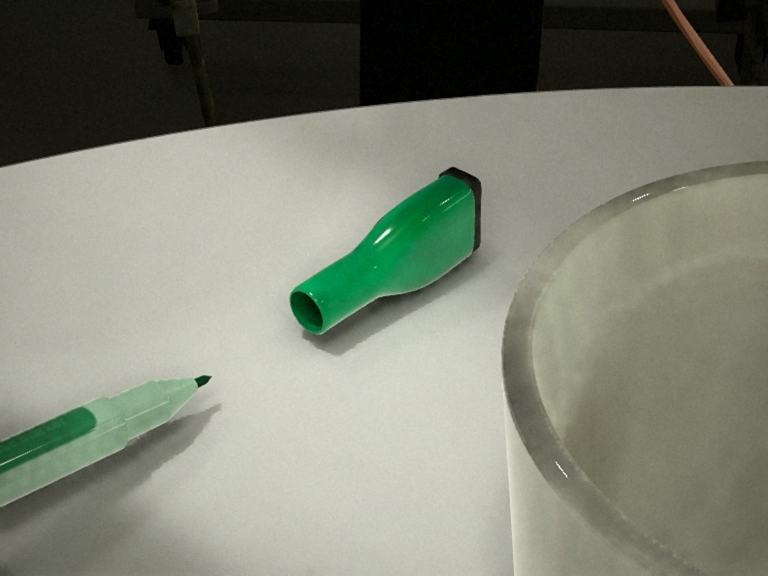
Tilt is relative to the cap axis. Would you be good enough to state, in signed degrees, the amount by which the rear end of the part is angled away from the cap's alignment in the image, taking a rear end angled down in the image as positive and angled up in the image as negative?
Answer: -7°

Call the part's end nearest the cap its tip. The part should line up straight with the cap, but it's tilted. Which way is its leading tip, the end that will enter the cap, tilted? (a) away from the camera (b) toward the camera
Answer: a

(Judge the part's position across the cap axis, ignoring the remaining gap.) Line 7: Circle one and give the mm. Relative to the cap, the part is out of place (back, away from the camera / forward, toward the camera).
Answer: Back, away from the camera, 0.6 mm
